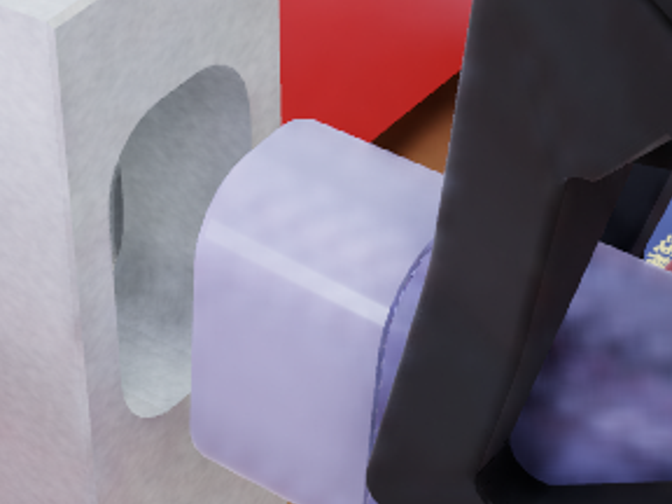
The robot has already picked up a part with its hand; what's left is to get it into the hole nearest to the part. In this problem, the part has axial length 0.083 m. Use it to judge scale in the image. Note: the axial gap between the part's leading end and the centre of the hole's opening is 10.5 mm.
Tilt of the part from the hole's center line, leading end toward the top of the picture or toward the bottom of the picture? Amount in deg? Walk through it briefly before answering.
Leading end at (252, 290)
30 mm back along its center line: (525, 420)
If it were straight, that would be at (524, 405)
The difference has a component of 13.2 px toward the bottom of the picture
At about 11.19 px/mm, that's 13.2 / 11.19 = 1.2 mm
Its rear end leans asin(1.2 / 30) = 2° that way, so its leading end points toward the top of the picture
Final answer: 2° up
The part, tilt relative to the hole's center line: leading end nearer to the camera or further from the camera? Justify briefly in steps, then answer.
If it were straight, the part would be seen about 61° from end-on
It's seen about 65° from end-on
Its rear end leans 65 - 61 = 4° further from the camera, so its leading end points nearer to the camera
Final answer: Nearer
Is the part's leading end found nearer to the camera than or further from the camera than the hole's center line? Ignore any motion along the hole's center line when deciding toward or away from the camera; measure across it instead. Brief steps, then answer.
Leading end at (252, 290), hole at (186, 245)
Gap along the axis ≈ 10.5 mm
Pushed straight in, it lands at (165, 253)
Its miss has a component of 15.9 px nearer to the camera
Scale that way ≈ 5.17 px/mm
Offset = 15.9 / 5.17 = 3.1 mm
Final answer: Nearer
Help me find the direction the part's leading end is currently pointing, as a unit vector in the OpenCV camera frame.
[-0.79, -0.40, 0.47]
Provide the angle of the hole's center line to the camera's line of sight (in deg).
59
